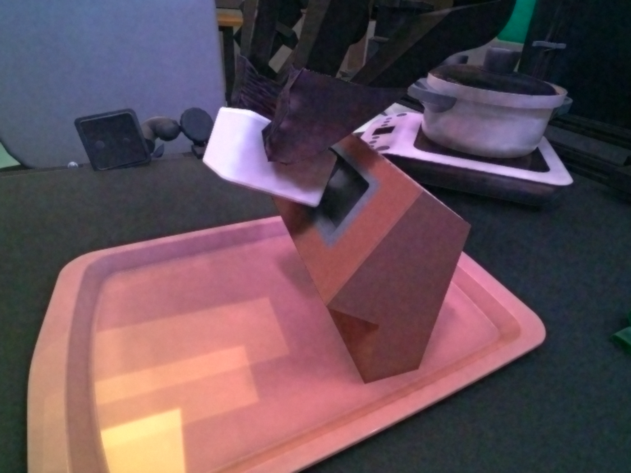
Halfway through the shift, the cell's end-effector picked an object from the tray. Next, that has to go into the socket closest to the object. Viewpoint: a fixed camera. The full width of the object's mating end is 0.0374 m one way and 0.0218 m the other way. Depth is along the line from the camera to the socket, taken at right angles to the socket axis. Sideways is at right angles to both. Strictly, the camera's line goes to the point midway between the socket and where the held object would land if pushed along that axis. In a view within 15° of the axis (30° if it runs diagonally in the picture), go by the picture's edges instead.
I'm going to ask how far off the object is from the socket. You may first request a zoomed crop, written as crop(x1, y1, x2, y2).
crop(210, 20, 430, 240)
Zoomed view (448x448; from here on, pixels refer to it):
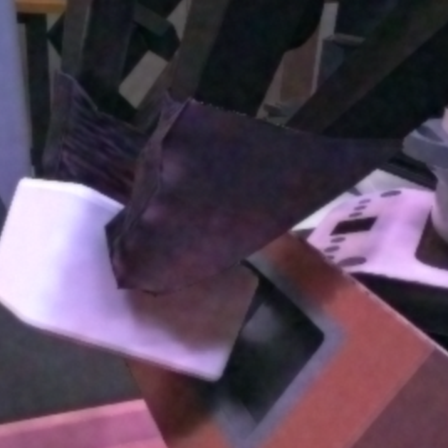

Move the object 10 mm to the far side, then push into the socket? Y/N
No. That move goes the wrong way. Tilt the object's tail end 8° toward the top of the picture, pivoting on its leading end. Twist it 15° clockwise, as seen from its tail end. Move the object 10 mm to the near side. Then guide it straight in.

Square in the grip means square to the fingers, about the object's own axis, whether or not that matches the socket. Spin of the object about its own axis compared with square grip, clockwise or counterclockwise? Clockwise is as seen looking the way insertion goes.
Counterclockwise

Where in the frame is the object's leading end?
[201, 314]

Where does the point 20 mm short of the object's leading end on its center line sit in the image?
[112, 279]

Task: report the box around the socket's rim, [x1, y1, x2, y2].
[180, 255, 327, 443]

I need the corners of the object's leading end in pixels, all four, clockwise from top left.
[183, 254], [266, 277], [223, 386], [149, 343]

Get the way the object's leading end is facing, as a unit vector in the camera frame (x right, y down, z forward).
[0.82, 0.24, 0.53]

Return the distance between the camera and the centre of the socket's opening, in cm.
14.4 cm

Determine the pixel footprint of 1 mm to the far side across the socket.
2.8

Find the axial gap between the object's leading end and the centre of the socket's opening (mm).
6

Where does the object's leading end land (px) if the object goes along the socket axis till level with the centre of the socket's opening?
[223, 327]
